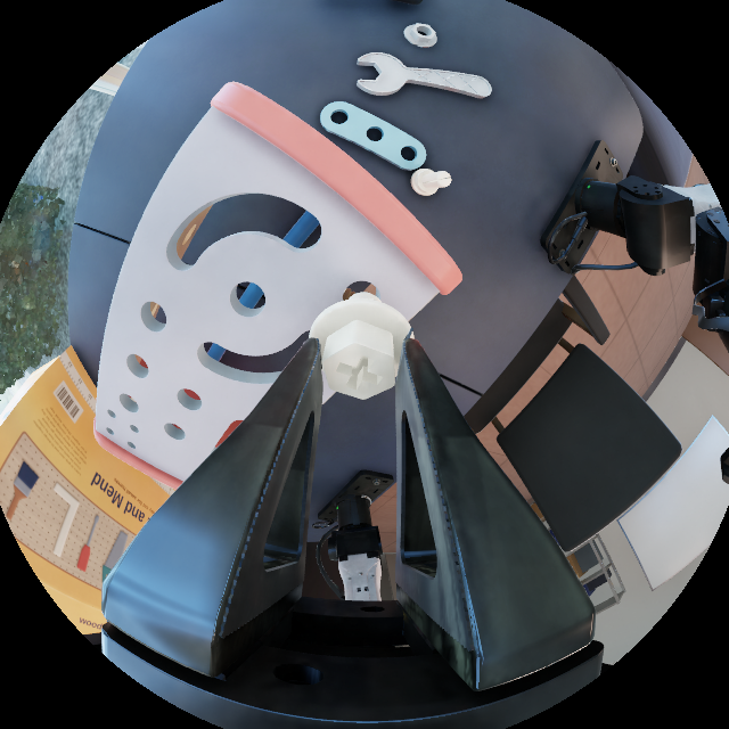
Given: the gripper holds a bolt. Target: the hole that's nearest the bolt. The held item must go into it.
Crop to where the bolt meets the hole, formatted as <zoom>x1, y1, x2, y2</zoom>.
<zoom>290, 250, 450, 410</zoom>
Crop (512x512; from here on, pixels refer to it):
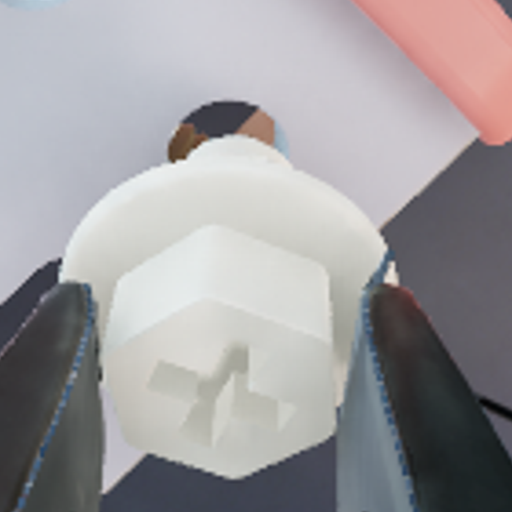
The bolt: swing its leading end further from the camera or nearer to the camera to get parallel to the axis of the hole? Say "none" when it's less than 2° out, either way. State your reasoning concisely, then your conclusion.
Leading end at [234, 178]
30 mm back along its center line: [221, 338]
If it were straight, that would be at [274, 296]
The difference has a component of 26.6 px further from the camera
At about 9.25 px/mm, that's 26.6 / 9.25 = 2.9 mm
Its rear end leans asin(2.9 / 30) = 6° that way, so its leading end points nearer to the camera
So: further
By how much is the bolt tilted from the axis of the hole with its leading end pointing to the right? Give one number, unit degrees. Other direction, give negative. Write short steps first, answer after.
Leading end at [234, 178]
30 mm back along its center line: [221, 338]
If it were straight, that would be at [274, 296]
The difference has a component of 64.9 px to the left
At about 10.89 px/mm, that's 64.9 / 10.89 = 6.0 mm
Its rear end leans asin(6.0 / 30) = 12° that way, so its leading end points to the right
So: 12
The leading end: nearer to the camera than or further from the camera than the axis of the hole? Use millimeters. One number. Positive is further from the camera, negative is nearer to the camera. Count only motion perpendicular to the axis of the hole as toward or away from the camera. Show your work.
Leading end at [234, 178], hole at [227, 157]
Gap along the axis ≈ 6.3 mm
Pushed straight in, it lands at [228, 160]
Its miss has a component of 3.0 px further from the camera
Scale that way ≈ 7.24 px/mm
Offset = 3.0 / 7.24 = 0.4 mm
So: 0.4
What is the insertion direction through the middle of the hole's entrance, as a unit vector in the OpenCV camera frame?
[-0.13, -0.55, 0.82]
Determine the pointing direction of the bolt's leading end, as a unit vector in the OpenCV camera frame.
[0.04, -0.67, 0.74]
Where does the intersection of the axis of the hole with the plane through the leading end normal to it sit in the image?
[233, 175]
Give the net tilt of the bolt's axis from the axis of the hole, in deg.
13°
